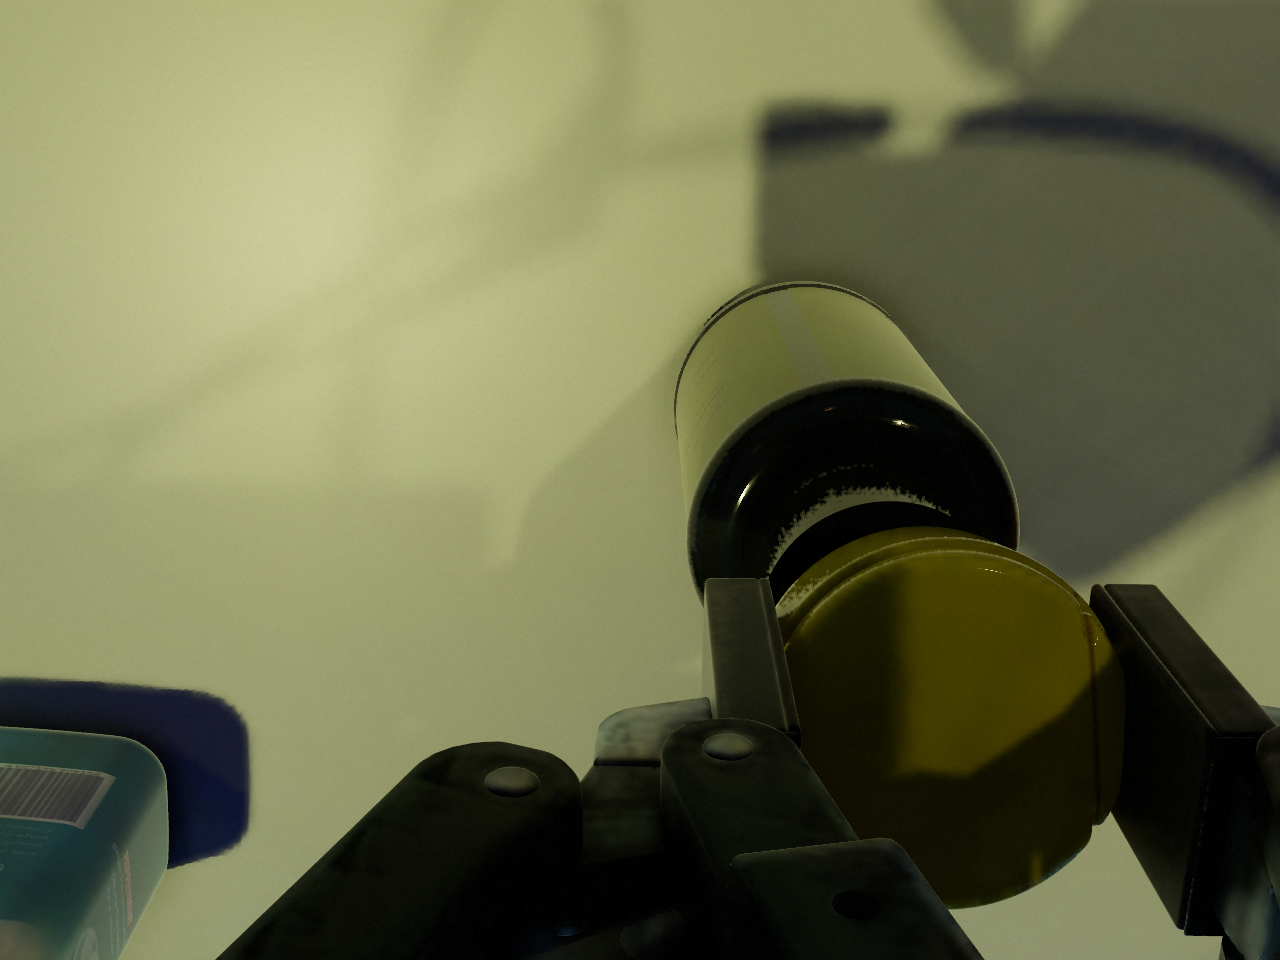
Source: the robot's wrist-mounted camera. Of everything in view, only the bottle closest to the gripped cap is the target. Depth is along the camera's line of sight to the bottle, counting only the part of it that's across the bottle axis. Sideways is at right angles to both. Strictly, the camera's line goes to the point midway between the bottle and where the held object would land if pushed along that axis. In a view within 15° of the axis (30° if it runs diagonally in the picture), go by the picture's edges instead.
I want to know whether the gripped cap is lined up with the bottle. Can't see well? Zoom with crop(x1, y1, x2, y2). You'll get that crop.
crop(710, 390, 1280, 960)
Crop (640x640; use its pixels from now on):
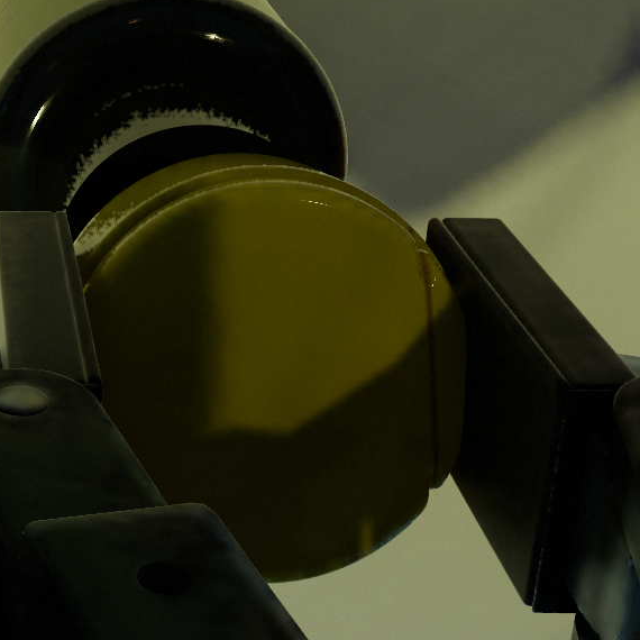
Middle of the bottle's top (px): [193, 254]
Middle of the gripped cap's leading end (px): [234, 342]
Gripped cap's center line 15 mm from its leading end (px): [266, 383]
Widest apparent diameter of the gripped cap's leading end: 383 px
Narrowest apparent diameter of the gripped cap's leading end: 369 px
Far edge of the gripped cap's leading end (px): [305, 510]
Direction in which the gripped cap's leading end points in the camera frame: [-0.02, -0.11, 0.99]
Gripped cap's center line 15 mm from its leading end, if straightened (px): [263, 414]
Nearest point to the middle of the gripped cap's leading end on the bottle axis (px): [230, 345]
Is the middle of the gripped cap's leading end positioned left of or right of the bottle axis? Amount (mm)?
Right, 0.5 mm
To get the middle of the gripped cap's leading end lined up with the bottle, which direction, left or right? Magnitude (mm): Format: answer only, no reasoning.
Left, 0.5 mm
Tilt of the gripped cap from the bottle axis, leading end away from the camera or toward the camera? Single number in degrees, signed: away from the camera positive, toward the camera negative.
10.9
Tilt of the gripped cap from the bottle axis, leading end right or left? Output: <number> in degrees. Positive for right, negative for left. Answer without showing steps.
-5.3
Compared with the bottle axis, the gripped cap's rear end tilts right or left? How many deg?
Right, 5.3°
